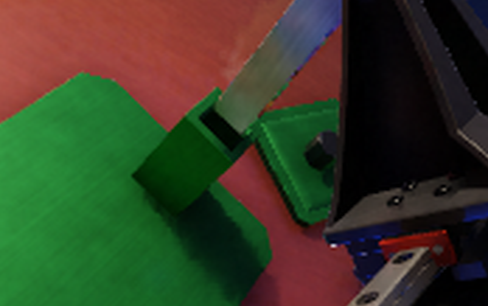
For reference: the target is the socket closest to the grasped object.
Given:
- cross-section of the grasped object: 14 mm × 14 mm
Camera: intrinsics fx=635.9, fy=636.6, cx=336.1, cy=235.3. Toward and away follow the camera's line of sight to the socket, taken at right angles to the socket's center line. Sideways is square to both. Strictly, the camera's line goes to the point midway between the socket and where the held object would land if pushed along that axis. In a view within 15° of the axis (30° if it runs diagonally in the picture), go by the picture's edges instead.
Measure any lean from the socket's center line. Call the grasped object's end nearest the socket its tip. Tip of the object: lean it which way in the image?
Left
